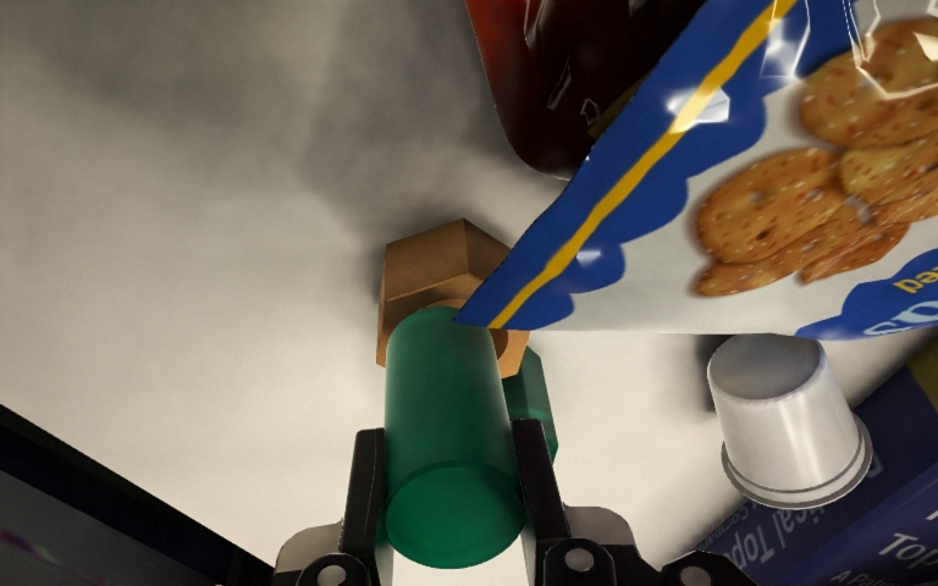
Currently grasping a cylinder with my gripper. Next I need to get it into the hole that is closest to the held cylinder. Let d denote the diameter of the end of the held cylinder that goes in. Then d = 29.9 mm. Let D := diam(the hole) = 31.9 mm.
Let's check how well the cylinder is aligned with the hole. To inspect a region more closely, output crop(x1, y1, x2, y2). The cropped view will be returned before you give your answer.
crop(120, 16, 690, 586)
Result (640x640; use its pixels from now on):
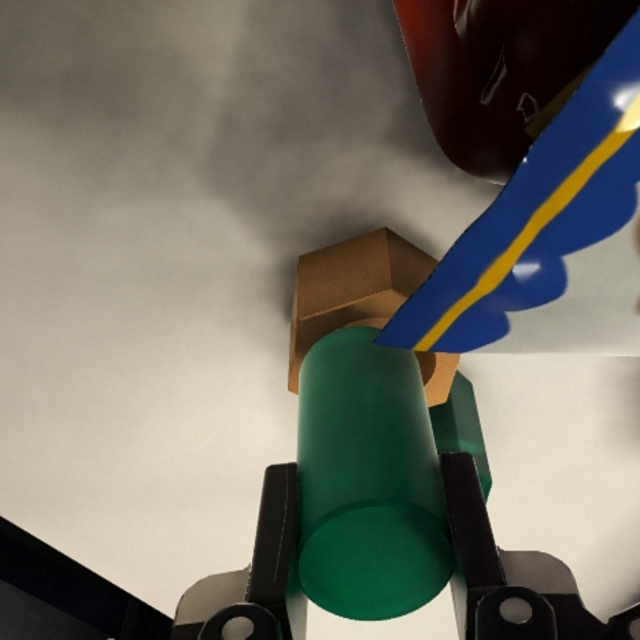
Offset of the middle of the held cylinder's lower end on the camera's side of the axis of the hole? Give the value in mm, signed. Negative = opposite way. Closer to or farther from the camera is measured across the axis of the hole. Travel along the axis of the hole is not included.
6.9
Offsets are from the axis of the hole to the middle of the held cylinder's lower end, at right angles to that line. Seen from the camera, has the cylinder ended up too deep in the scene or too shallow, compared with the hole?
Too shallow
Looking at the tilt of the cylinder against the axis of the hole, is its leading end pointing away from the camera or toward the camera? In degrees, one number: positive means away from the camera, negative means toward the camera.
13
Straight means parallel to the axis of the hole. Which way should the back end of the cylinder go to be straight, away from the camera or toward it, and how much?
Away from the camera, 13 degrees.
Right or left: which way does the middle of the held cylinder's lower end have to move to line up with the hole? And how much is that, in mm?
Right, 4.2 mm
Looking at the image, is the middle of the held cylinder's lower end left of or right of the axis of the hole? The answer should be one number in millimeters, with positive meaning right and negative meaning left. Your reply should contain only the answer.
-4.2
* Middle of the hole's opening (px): (375, 364)
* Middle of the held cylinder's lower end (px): (359, 377)
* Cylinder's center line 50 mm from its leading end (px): (369, 518)
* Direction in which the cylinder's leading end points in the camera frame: [-0.07, -0.46, 0.88]
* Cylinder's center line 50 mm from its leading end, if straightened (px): (368, 557)
